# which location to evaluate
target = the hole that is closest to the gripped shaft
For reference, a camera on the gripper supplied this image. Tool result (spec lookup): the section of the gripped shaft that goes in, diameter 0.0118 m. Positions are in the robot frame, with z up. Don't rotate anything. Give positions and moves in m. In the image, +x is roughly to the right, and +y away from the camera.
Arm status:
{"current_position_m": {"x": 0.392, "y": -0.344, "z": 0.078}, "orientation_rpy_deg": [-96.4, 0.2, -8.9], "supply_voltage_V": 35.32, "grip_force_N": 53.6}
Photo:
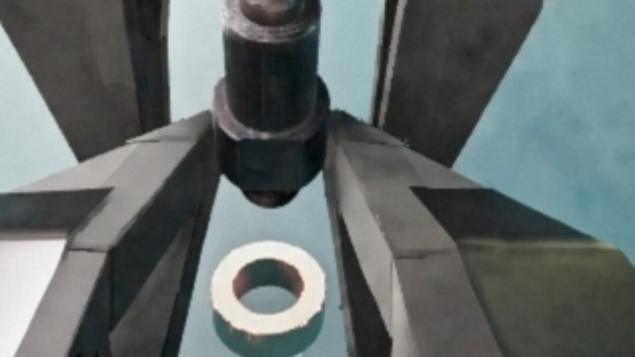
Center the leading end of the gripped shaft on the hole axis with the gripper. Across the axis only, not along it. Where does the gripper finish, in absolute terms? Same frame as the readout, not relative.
{"x": 0.392, "y": -0.342, "z": 0.078}
